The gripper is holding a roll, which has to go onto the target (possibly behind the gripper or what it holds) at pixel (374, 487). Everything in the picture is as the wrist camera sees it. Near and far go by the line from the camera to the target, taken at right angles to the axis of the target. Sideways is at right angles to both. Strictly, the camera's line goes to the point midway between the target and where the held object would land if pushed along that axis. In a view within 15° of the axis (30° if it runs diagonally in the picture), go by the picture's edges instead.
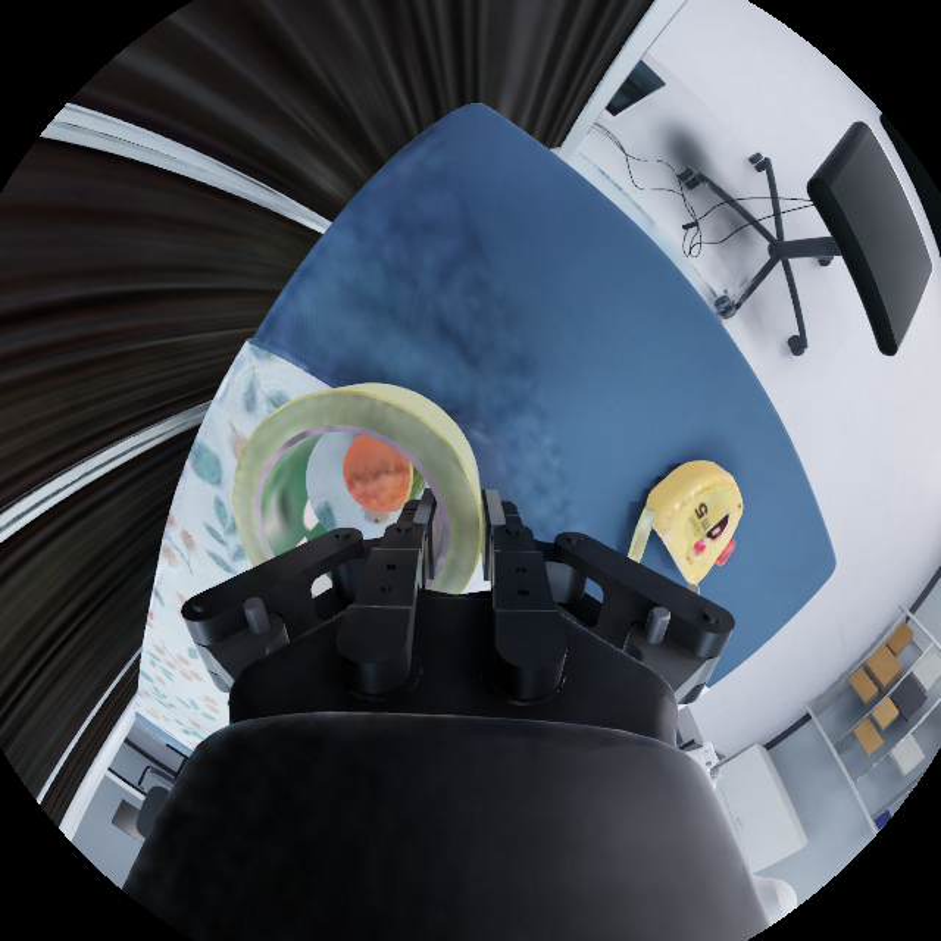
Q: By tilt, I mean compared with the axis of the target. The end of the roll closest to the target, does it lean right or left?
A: It leans right.
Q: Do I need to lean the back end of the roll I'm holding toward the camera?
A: No.
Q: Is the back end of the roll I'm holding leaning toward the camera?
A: Yes.
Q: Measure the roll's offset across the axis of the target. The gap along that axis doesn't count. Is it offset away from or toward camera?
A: Toward
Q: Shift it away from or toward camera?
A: Away
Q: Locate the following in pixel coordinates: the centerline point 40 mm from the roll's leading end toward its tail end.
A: (350, 521)
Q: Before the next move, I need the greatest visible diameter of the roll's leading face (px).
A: 205 px
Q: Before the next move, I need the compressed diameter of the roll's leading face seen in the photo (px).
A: 189 px
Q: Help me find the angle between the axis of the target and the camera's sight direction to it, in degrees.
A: 29°
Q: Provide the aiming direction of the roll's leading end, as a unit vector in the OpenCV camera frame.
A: [0.00, -0.27, 0.96]
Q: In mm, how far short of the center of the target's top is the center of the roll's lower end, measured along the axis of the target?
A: 8.0 mm
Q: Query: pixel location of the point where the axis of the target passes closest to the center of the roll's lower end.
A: (370, 494)
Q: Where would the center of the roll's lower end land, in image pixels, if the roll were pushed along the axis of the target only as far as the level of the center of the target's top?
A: (378, 482)
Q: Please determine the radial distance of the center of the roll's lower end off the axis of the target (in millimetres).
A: 3.5 mm
